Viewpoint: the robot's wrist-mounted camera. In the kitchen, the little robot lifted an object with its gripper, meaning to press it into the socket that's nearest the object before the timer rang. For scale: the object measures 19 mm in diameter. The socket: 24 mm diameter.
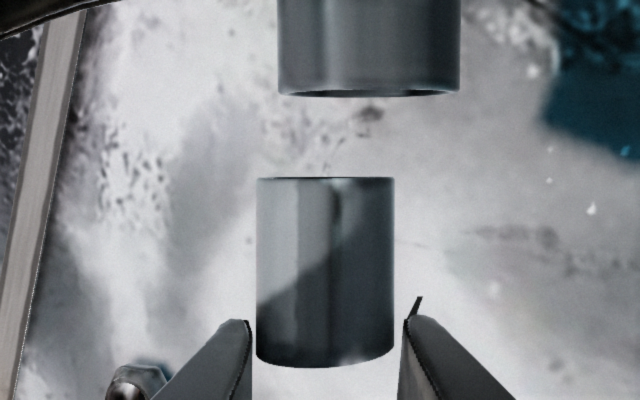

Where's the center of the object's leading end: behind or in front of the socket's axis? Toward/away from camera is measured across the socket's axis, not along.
in front

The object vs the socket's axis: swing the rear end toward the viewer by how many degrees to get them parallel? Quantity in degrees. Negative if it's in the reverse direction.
-6

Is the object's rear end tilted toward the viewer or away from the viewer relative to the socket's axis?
toward

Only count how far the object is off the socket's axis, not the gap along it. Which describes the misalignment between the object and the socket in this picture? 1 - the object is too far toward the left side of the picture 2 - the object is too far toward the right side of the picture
1

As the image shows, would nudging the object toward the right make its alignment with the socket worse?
No

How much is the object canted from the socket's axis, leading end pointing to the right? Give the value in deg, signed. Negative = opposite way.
0

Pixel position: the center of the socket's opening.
(367, 93)

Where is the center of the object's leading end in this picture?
(325, 175)

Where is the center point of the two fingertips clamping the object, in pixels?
(326, 350)

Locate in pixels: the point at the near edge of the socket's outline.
(370, 89)

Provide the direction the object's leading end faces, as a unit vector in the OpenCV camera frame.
[0.00, -1.00, -0.01]

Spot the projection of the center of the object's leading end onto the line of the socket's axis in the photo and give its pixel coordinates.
(367, 169)

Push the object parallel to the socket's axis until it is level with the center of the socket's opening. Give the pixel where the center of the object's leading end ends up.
(324, 89)

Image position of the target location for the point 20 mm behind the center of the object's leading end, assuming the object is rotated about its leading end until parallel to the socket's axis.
(325, 316)

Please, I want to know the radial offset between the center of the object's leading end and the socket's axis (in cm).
1.4 cm
